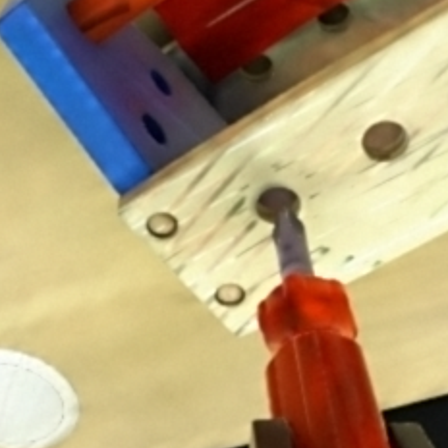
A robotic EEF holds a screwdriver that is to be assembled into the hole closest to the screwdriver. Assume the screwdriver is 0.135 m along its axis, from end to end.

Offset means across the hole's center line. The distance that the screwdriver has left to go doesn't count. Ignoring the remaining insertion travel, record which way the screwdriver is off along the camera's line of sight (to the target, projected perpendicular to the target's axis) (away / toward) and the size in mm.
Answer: Toward, 3 mm

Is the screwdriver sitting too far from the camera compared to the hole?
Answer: No

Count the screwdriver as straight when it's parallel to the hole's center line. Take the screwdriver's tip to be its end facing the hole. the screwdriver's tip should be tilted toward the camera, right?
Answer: yes

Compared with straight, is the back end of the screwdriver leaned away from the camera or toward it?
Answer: Toward the camera

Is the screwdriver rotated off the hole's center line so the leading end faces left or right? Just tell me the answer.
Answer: left

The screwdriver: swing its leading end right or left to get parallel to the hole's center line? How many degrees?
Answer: right, 2°
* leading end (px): [284, 213]
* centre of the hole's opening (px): [278, 206]
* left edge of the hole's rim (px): [255, 209]
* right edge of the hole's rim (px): [301, 203]
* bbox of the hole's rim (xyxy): [255, 187, 301, 224]
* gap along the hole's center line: 9 mm
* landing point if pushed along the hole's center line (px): [282, 197]
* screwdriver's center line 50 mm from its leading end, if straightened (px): [298, 320]
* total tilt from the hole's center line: 7°
